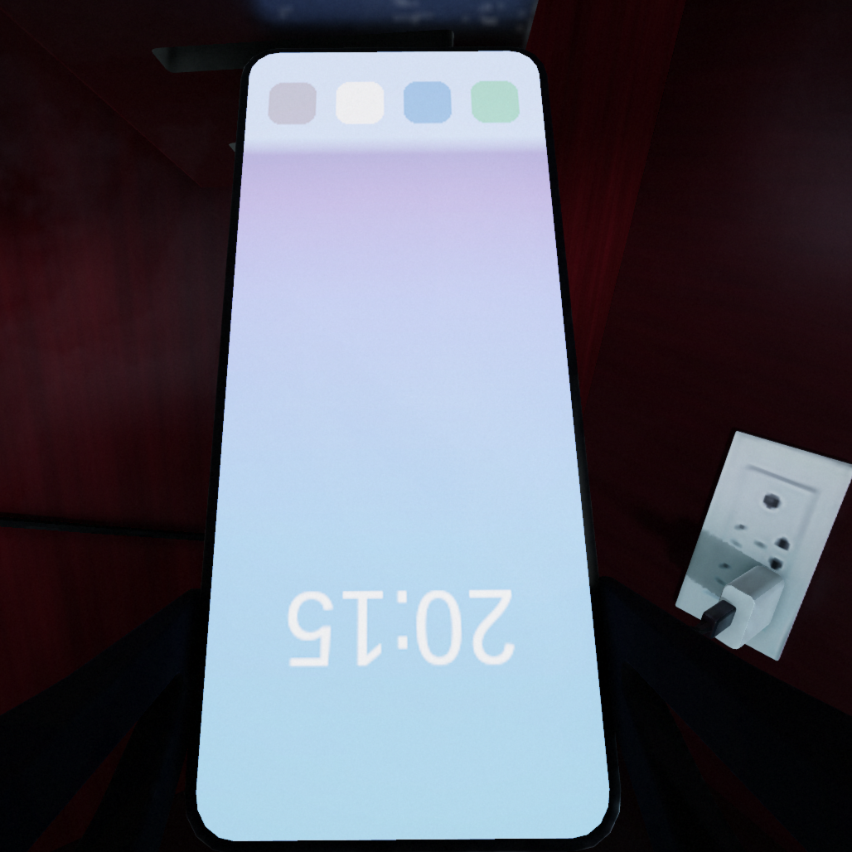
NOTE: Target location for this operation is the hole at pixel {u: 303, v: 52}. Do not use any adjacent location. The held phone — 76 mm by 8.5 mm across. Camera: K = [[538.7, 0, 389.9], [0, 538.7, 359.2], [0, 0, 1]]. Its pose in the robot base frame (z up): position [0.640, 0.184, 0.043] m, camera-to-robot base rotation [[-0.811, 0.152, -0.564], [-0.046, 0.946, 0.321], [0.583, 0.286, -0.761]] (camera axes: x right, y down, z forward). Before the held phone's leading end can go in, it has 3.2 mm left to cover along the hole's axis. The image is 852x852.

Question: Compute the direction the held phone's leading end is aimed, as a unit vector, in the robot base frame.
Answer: [-0.29, -0.83, -0.48]

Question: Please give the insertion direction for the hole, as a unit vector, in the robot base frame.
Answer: [-0.18, -0.92, -0.34]

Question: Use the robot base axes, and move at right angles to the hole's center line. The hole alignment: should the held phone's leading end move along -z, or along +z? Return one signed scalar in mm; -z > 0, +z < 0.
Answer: 15.4

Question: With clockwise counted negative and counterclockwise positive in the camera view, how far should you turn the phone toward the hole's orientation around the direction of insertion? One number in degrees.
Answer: +5°

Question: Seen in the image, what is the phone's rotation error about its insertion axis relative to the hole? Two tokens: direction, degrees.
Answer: clockwise 5

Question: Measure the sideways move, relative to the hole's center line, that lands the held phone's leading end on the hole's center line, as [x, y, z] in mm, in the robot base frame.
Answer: [18.0, 2.2, -15.4]

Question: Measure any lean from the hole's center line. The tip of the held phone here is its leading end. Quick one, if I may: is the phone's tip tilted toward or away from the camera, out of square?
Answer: Away

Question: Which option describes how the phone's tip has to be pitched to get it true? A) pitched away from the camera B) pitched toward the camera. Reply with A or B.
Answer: B

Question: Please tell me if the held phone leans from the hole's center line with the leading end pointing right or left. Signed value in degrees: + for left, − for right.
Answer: -1

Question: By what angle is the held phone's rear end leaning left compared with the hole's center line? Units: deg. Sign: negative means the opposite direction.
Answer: 1

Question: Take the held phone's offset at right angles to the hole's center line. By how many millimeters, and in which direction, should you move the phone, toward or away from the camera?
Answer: 4.1 mm away from the camera

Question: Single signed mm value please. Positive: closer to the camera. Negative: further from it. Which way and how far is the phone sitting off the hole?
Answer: 4.1

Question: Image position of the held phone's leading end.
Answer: [393, 57]

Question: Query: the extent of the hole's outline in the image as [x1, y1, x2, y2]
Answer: [148, 28, 454, 73]

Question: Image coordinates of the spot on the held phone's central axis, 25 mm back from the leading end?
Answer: [394, 141]

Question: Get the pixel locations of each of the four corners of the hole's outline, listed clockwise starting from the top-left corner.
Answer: [148, 48], [454, 28], [452, 55], [169, 73]

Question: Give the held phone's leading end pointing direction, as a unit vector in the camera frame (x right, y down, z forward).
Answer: [-0.01, -0.96, 0.26]

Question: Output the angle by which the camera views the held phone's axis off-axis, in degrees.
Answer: 45

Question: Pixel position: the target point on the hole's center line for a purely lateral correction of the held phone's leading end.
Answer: [303, 64]

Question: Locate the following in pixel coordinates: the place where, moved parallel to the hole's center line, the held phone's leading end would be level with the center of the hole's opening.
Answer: [393, 45]
